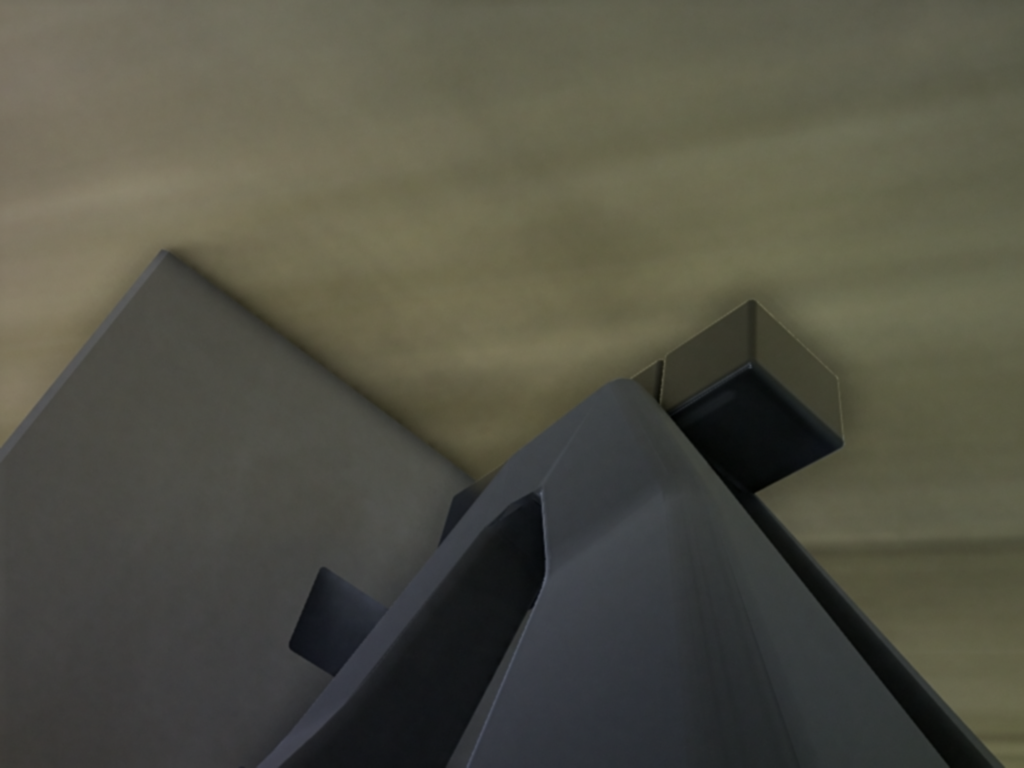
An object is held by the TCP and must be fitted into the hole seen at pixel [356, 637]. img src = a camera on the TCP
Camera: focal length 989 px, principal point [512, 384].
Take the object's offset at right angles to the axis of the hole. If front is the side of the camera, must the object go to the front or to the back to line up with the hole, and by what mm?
To the front, 12 mm.
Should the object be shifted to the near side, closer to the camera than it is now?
Yes
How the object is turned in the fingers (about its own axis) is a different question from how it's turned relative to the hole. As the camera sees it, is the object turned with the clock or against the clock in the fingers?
against
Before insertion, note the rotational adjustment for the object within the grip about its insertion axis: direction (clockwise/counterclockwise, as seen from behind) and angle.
Clockwise, 5.1°
